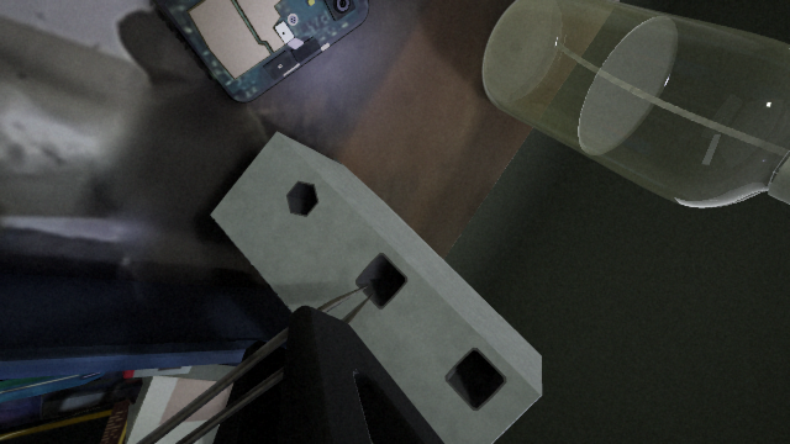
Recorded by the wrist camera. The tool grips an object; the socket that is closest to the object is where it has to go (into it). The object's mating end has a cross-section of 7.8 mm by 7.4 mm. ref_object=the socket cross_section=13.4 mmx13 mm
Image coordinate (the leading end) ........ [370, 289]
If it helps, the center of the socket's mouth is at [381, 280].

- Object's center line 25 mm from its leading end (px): [346, 307]
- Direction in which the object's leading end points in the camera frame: [0.20, -0.03, 0.98]
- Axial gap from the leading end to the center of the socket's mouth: 0.010 m
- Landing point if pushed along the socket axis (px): [381, 288]
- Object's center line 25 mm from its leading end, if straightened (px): [335, 293]
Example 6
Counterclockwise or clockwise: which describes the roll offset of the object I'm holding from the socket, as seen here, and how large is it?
Clockwise, 12.7°.
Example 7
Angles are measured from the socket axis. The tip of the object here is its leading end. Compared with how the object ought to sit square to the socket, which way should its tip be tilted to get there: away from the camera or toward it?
Toward it
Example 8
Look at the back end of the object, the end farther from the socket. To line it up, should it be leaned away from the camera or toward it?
Away
